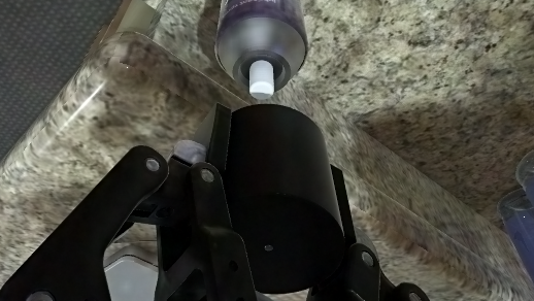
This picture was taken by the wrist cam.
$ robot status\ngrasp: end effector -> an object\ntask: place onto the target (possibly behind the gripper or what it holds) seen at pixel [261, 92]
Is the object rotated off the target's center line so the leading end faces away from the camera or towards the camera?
Away
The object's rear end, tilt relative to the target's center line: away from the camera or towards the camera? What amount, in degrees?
Towards, 8.8°
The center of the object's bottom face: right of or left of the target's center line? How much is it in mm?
Right, 2 mm
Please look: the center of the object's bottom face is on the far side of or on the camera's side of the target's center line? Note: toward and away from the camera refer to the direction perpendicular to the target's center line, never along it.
Far side
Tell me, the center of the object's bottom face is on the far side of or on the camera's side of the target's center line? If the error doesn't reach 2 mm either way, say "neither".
Far side
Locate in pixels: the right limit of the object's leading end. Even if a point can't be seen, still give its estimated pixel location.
(326, 151)
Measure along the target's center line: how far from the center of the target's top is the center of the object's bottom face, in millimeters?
27 mm
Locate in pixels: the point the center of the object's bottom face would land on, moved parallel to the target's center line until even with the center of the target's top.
(266, 106)
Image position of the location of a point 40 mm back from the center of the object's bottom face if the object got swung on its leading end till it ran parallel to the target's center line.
(269, 241)
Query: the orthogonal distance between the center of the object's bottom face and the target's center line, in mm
10 mm
